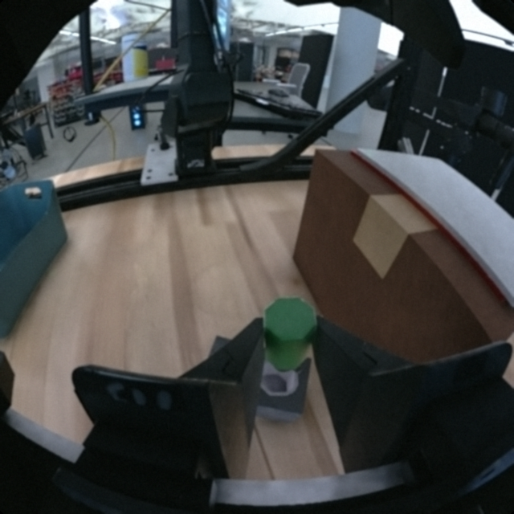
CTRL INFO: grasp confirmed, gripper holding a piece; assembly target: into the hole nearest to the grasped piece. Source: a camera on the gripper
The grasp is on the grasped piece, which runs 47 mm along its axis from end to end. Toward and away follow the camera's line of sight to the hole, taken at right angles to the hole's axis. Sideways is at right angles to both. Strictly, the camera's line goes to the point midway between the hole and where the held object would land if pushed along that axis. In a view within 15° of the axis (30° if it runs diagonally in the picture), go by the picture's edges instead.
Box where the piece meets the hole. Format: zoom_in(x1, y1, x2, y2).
zoom_in(220, 290, 340, 410)
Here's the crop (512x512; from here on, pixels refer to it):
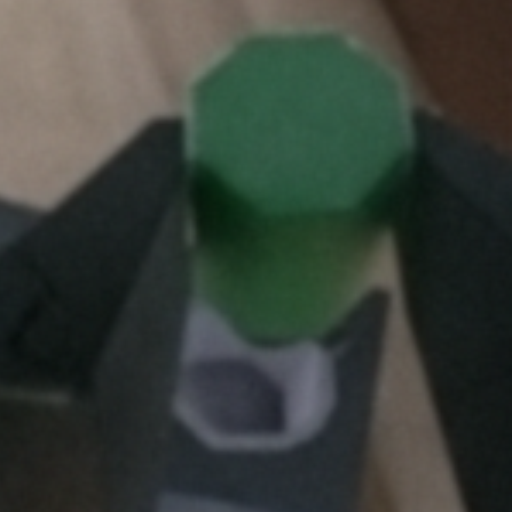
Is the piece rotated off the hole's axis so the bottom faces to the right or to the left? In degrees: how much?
Right, 6°
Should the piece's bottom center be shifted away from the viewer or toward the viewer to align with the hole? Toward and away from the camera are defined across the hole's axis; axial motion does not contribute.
Toward
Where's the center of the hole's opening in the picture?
(247, 367)
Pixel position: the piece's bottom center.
(274, 304)
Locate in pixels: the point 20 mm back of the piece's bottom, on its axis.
(283, 239)
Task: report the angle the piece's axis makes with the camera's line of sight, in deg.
22°
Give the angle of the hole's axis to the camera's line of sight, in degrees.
20°
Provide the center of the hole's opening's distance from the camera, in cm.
15.9 cm
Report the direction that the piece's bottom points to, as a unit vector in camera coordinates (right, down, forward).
[0.04, 0.71, 0.70]
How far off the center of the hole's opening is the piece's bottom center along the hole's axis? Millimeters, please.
22 mm
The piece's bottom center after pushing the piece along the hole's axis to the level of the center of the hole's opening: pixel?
(249, 358)
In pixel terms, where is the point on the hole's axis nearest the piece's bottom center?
(272, 315)
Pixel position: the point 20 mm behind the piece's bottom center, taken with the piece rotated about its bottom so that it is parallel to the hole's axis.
(303, 239)
